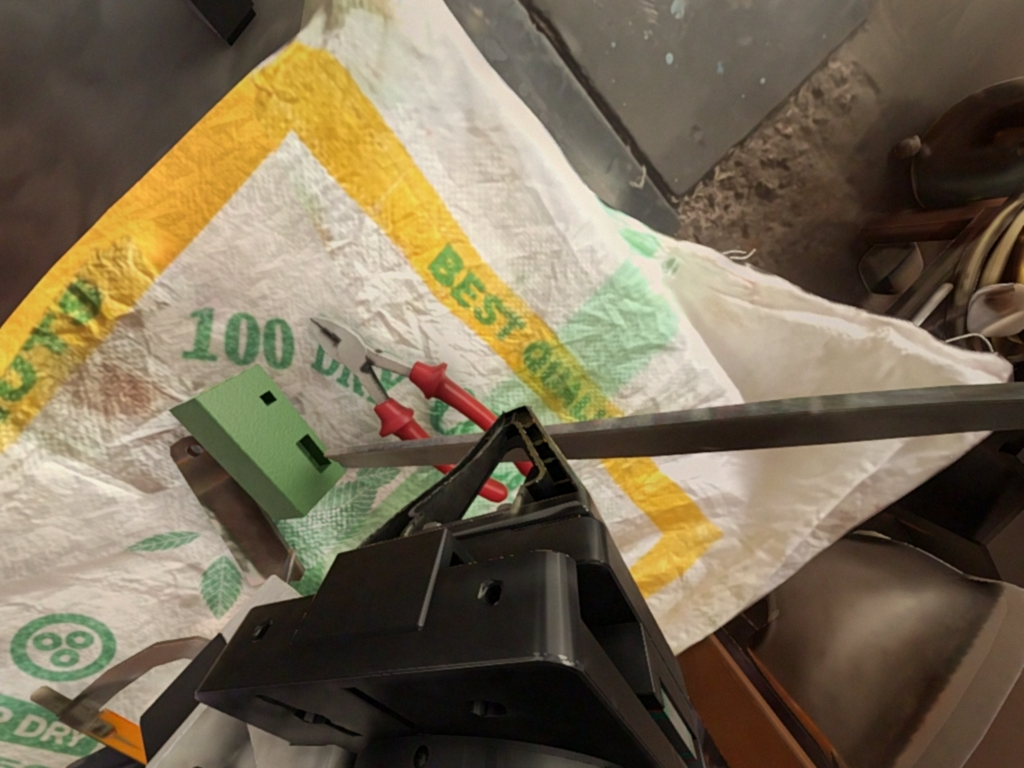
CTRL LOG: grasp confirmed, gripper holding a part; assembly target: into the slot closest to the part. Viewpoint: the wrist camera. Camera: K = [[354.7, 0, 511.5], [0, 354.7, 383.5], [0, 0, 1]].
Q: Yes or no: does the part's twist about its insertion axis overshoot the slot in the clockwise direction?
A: No
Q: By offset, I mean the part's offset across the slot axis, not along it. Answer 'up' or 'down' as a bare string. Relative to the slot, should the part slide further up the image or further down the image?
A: up
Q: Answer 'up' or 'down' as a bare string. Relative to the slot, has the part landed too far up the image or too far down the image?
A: down
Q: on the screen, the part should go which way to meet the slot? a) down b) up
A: b
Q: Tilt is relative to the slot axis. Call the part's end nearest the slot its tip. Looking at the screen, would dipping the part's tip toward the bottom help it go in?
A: Yes
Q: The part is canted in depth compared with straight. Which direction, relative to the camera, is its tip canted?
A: Away from the camera
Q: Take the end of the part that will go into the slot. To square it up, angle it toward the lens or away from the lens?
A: Toward the lens
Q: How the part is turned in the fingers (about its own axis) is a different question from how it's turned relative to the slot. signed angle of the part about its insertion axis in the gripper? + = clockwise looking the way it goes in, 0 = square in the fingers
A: -19°
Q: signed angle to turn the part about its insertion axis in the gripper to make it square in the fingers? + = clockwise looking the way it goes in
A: +19°
